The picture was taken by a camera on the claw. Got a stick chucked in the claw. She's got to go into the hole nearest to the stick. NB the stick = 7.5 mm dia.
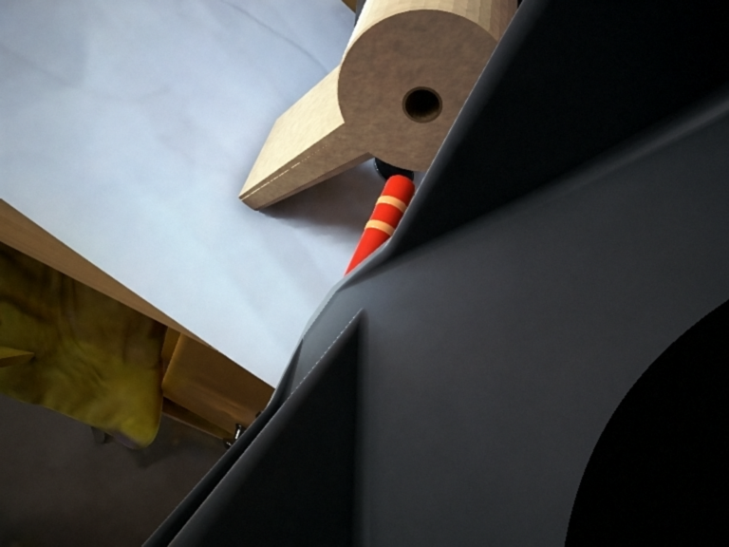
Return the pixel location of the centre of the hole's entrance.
[422, 105]
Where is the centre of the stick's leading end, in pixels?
[403, 182]
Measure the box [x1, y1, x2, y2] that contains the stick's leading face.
[389, 172, 417, 191]
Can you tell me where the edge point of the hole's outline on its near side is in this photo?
[425, 89]
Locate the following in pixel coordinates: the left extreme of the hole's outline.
[405, 102]
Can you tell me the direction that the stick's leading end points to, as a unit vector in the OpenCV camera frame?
[0.39, -0.87, 0.30]
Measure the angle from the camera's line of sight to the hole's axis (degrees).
35
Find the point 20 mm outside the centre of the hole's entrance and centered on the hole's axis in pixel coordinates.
[411, 157]
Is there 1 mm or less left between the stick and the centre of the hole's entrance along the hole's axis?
no
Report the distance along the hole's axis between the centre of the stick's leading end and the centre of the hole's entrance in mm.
23 mm
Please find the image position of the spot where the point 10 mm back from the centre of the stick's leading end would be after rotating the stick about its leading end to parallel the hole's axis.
[396, 213]
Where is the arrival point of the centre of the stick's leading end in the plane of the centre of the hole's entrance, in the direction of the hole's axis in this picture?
[415, 122]
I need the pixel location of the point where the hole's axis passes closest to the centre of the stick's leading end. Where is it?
[409, 166]
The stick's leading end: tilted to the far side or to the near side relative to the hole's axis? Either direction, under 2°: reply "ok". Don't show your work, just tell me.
near side
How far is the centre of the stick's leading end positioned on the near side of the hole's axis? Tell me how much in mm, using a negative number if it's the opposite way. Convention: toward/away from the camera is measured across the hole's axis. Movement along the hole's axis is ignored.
-5
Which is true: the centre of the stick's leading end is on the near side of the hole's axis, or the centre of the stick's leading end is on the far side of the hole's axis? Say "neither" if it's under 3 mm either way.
far side
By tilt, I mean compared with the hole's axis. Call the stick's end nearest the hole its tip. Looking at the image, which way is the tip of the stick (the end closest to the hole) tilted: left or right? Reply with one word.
right
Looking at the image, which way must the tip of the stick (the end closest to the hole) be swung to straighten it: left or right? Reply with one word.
left
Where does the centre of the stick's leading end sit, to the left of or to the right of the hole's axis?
left
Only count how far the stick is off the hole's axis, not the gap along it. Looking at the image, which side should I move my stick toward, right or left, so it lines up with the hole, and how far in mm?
Right, 1 mm
